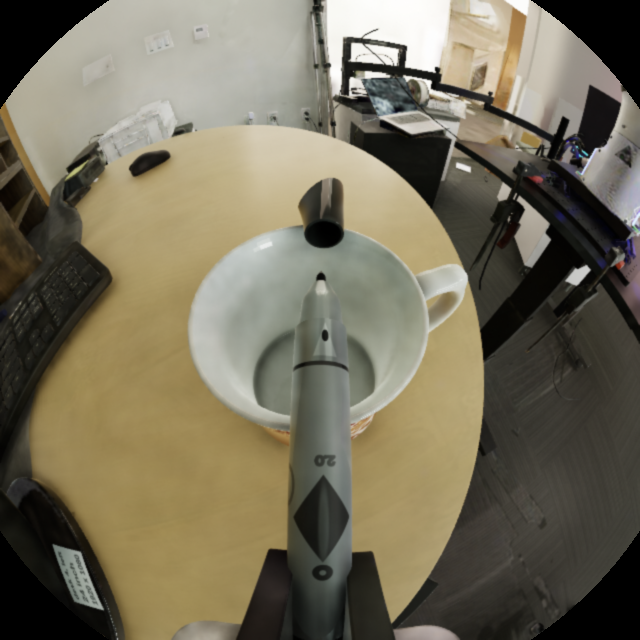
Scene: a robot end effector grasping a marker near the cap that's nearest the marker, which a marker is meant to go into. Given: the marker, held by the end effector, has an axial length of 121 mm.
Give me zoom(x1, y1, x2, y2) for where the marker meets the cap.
zoom(210, 180, 380, 350)
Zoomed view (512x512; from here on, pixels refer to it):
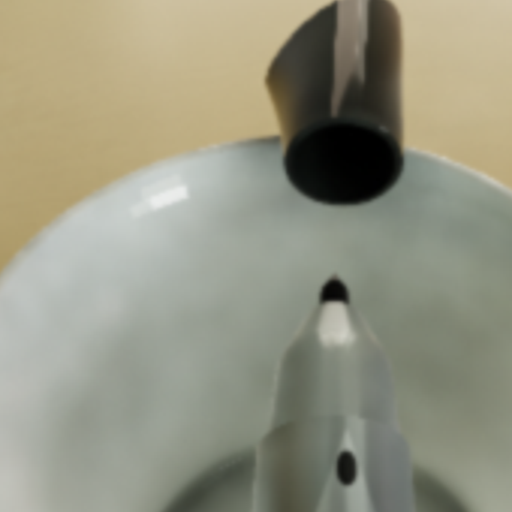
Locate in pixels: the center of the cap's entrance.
(343, 164)
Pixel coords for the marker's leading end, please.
(334, 272)
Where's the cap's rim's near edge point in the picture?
(344, 123)
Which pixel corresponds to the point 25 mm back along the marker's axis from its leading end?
(333, 465)
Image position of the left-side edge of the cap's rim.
(291, 163)
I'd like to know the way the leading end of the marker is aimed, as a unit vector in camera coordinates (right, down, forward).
[0.01, -0.85, 0.53]
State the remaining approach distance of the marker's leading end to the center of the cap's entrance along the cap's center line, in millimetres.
22.1 mm
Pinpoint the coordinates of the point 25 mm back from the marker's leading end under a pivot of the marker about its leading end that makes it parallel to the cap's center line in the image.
(328, 466)
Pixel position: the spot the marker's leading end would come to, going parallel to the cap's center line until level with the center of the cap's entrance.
(338, 151)
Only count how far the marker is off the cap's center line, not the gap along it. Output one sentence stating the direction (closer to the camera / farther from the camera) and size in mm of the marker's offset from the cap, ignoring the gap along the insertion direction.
The marker is 2.3 mm closer to the camera.
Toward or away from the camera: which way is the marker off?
Toward the camera
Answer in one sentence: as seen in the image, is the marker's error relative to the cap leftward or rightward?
Its error is leftward.
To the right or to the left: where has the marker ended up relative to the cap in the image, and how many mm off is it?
To the left, 0.7 mm
